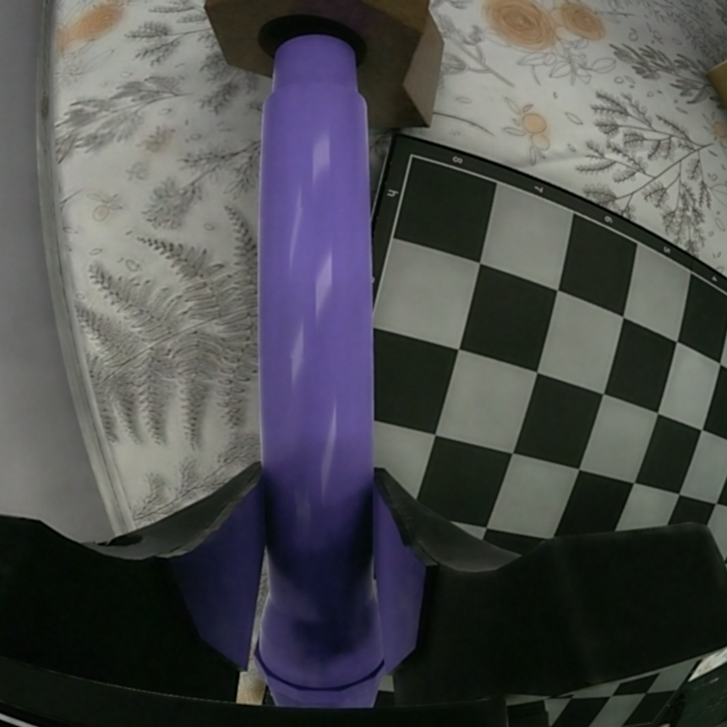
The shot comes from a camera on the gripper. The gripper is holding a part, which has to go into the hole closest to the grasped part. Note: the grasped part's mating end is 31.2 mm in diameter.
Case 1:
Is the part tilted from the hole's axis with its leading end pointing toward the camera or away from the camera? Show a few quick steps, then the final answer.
If it were straight, the part would be seen about 58° from end-on
It's seen about 55° from end-on
Its back end leans 58 - 55 = 3° toward the camera, so its leading end points away from the camera
Answer: Away

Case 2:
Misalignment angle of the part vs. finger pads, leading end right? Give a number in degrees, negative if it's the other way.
-1

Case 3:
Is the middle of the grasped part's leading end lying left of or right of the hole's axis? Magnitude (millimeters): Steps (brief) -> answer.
Leading end at (315, 54), hole at (312, 46)
Gap along the axis ≈ 3.1 mm
Pushed straight in, it lands at (317, 47)
Its miss has a component of 5.0 px right
Scale that way ≈ 3.18 px/mm
Offset = 5.0 / 3.18 = 1.6 mm
Answer: Right, 1.6 mm

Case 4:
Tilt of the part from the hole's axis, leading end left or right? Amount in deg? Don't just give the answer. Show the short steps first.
Leading end at (315, 54)
50 mm back along its center line: (314, 193)
If it were straight, that would be at (281, 192)
The difference has a component of 31.7 px right
At about 3.45 px/mm, that's 31.7 / 3.45 = 9.2 mm
Its back end leans asin(9.2 / 50) = 11° that way, so its leading end points left
Answer: Left, 11°

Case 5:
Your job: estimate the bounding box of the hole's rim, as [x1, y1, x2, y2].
[257, 14, 367, 72]

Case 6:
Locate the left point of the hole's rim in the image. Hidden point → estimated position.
(257, 36)

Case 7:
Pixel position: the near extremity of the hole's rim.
(320, 16)

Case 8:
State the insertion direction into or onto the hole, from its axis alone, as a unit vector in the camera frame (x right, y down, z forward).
[0.18, -0.95, -0.25]

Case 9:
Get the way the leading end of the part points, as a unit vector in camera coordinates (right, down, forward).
[-0.01, -0.97, -0.23]

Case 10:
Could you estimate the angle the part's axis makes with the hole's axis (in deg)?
11°
